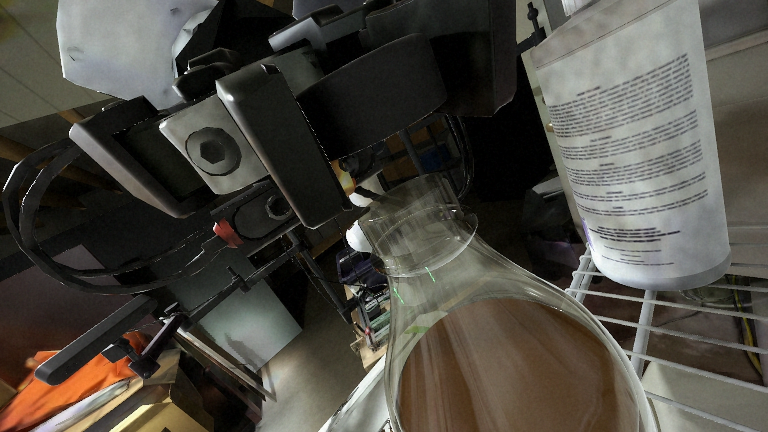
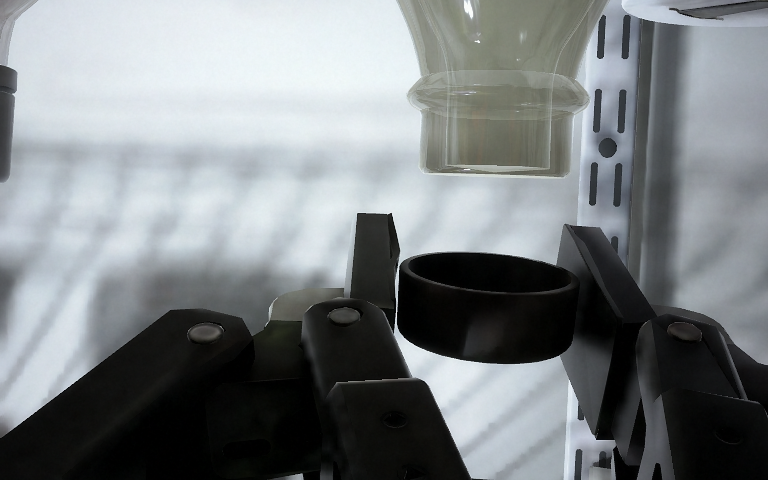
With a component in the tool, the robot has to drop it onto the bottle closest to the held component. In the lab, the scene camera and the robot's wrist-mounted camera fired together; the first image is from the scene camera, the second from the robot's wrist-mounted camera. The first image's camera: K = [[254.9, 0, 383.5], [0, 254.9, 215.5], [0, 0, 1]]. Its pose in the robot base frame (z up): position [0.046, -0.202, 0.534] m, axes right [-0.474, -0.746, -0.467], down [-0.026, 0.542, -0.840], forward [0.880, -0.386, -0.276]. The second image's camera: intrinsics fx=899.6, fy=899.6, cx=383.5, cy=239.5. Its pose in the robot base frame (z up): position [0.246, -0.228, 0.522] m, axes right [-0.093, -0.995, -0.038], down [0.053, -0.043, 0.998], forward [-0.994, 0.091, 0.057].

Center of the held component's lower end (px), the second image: x=489, y=270
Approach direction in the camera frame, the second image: [0.04, -1.00, -0.06]
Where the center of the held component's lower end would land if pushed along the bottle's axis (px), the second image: x=493, y=176
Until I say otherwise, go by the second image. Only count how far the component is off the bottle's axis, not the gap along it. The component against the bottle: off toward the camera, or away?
away
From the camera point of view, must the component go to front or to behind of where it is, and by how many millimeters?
To front, 5 mm
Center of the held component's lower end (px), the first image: x=377, y=129
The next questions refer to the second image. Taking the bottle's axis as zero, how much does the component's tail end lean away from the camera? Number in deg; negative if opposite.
8
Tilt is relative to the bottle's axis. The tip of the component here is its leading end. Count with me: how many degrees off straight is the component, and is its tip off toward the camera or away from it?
8 degrees, toward the camera.
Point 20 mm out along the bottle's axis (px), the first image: x=358, y=117
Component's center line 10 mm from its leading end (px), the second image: x=483, y=327
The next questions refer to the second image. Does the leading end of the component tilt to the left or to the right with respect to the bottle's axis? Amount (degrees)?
Right, 2°
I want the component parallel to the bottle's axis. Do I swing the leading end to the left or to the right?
Left
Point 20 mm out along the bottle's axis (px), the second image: x=488, y=299
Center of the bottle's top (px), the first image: x=398, y=195
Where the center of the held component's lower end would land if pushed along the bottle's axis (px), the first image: x=410, y=193
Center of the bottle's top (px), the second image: x=493, y=176
